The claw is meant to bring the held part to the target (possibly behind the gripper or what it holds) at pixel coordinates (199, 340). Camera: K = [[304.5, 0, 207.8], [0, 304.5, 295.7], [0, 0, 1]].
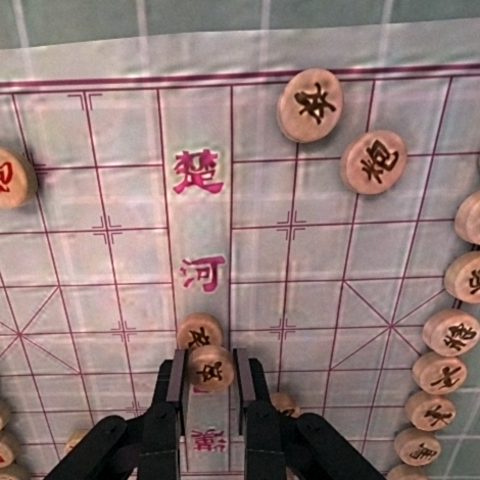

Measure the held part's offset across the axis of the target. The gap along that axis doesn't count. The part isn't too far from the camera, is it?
Yes, it is.

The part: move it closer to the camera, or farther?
Closer

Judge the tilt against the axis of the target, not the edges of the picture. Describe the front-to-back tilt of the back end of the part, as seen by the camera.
Leaning away from the camera

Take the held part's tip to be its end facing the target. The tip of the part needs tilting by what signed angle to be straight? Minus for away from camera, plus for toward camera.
-5°

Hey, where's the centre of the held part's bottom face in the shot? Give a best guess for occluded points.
(211, 362)

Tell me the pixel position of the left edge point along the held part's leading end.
(187, 361)

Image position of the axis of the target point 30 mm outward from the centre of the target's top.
(197, 376)

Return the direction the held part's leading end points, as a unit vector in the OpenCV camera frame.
[0.01, -0.47, 0.88]

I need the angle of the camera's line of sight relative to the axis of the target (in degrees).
32°

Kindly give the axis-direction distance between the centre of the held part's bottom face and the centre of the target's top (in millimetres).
3 mm

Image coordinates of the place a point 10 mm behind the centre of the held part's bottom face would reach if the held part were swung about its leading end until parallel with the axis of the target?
(210, 373)

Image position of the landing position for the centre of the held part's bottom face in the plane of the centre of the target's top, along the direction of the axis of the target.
(211, 358)
